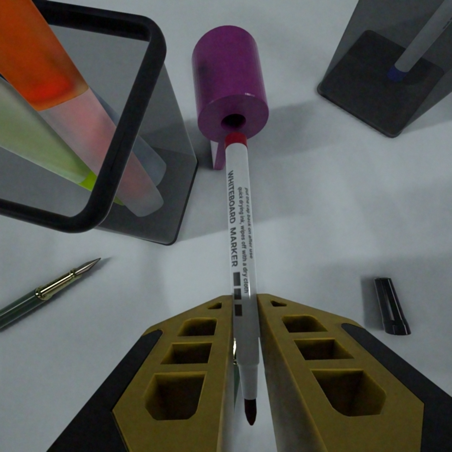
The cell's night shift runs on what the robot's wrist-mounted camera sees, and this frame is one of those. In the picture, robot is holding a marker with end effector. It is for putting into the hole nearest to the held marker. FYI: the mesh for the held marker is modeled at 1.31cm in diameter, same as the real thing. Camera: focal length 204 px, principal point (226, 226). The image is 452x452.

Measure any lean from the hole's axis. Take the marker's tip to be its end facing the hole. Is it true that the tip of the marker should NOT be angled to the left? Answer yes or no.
no
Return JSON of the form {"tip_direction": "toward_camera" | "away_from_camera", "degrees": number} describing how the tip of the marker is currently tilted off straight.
{"tip_direction": "away_from_camera", "degrees": 9.7}
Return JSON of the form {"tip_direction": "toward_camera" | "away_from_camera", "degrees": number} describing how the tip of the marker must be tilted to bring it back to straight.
{"tip_direction": "toward_camera", "degrees": 9.7}
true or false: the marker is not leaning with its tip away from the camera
false
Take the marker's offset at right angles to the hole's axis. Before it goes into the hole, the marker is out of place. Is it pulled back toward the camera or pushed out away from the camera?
Pushed out
